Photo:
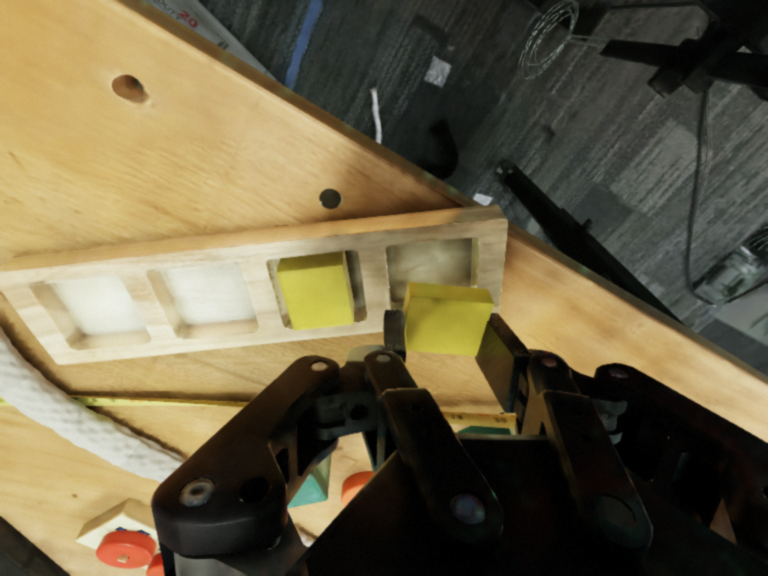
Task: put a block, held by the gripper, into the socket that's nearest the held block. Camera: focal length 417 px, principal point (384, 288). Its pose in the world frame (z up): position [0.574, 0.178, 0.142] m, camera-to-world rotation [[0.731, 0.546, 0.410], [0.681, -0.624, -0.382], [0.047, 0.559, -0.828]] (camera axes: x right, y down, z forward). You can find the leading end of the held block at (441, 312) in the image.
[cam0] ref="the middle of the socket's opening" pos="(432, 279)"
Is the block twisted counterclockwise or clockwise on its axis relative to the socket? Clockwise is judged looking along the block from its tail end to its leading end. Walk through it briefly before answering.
Across its leading end, its midline runs from (402, 308) to (480, 315)
Matched to the socket, that would run from (401, 315) to (481, 308)
So it's rolled about 12° clockwise
Answer: Clockwise
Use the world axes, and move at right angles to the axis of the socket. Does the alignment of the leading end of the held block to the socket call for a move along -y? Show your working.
Move right ≈ -0.1 mm, along [0.51, 0.86, 0.00]
Move farther from the camera ≈ -2.4 mm, along [0.86, -0.51, 0.00]
y: -0.1 × 0.86 + -2.4 × -0.51 = 1.1 mm
Answer: No
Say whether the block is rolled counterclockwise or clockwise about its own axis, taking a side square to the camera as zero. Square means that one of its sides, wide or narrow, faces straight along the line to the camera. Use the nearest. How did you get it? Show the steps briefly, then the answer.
Across its leading end, its midline runs from (402, 308) to (480, 315)
Square to the camera, that would run from (402, 320) to (481, 303)
So it's rolled about 21° clockwise
Answer: Clockwise
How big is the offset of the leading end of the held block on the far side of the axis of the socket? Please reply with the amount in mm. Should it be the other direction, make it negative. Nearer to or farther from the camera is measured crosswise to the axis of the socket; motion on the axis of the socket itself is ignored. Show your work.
Leading end at (441, 312), socket at (432, 279)
Gap along the axis ≈ 20.6 mm
Pushed straight in, it lands at (434, 283)
Its miss has a component of 4.4 px farther from the camera
Scale that way ≈ 1.87 px/mm
Offset = 4.4 / 1.87 = 2.4 mm
Answer: +2.4
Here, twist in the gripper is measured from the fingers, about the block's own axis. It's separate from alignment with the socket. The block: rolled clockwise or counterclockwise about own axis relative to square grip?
Clockwise
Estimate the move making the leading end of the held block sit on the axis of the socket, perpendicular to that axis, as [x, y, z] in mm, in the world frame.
[-2.1, 1.2, 0.0]
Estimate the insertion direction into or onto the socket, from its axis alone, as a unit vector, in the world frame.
[0.00, 0.00, -1.00]
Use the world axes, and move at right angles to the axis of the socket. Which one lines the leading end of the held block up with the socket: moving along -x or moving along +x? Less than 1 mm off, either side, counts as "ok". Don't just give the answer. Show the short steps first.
Move right ≈ -0.1 mm, along [0.51, 0.86, 0.00]
Move farther from the camera ≈ -2.4 mm, along [0.86, -0.51, 0.00]
x: -0.1 × 0.51 + -2.4 × 0.86 = -2.1 mm
Answer: -x
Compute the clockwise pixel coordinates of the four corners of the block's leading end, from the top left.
(406, 280), (488, 288), (473, 340), (397, 334)
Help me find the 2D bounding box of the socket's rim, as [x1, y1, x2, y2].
[384, 236, 479, 318]
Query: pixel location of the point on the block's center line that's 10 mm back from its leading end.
(445, 327)
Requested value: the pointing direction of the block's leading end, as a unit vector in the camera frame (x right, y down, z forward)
[-0.02, -0.53, 0.85]
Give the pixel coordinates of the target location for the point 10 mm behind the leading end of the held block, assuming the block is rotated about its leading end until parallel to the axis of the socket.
(445, 327)
